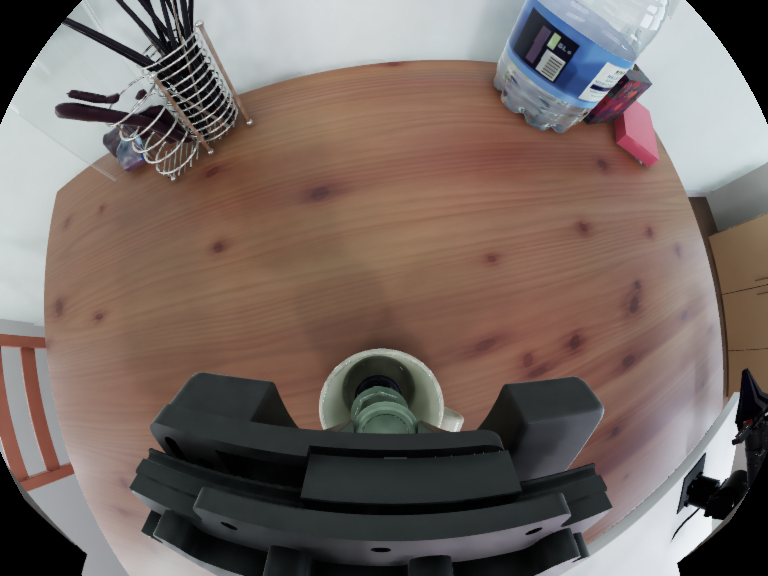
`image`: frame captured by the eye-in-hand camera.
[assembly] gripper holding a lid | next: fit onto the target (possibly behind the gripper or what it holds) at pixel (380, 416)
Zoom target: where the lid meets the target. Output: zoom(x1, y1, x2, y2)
zoom(320, 360, 450, 490)
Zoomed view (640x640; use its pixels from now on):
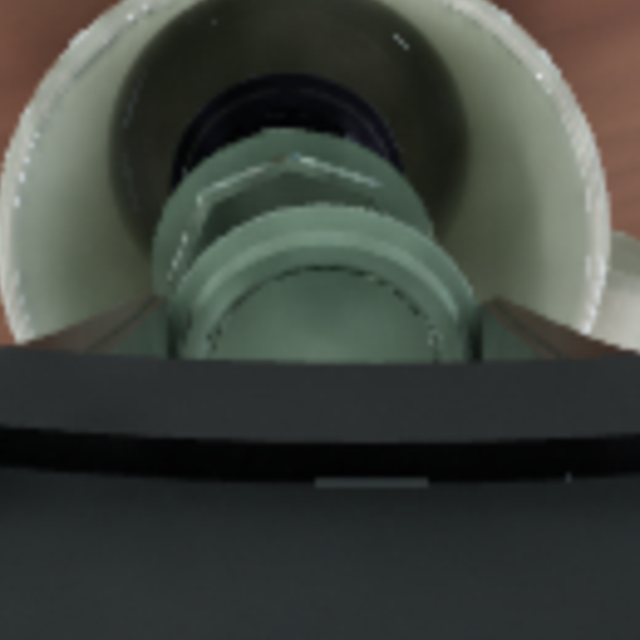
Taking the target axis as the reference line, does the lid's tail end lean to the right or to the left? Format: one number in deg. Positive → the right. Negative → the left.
-3
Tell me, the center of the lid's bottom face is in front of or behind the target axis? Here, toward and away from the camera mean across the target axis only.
Behind
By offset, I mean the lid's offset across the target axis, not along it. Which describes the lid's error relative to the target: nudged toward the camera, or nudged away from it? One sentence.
It's nudged away from the camera.
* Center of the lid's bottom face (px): x=323, y=354
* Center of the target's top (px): x=296, y=277
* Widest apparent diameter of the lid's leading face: 322 px
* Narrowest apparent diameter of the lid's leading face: 288 px
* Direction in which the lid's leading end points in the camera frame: [0.00, 0.14, 0.99]
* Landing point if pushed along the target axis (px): x=317, y=314
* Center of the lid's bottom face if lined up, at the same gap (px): x=301, y=314
